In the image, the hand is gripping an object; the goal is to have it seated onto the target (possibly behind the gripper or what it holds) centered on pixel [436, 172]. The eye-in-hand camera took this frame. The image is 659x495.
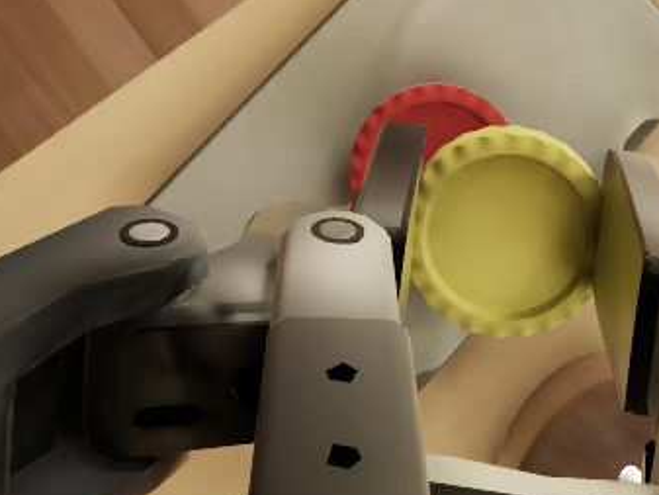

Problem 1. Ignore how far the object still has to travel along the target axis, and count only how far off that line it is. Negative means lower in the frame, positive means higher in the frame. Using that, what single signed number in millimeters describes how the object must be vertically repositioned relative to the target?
+4.5 mm

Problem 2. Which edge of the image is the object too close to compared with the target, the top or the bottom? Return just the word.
bottom

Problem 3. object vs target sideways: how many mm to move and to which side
8.9 mm, left

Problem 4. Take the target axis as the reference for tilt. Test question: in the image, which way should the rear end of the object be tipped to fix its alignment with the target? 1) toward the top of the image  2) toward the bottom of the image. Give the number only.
1

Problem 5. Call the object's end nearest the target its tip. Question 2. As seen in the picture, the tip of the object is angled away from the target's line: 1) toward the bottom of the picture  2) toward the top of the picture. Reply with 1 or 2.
2

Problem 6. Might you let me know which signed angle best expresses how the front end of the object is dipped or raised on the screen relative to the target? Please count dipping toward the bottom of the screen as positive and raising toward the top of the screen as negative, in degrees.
-8.7°

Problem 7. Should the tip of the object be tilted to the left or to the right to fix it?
The tip should be tilted to the left.

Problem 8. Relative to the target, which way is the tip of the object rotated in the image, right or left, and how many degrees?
Right, 6.9 degrees

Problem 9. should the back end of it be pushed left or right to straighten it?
right
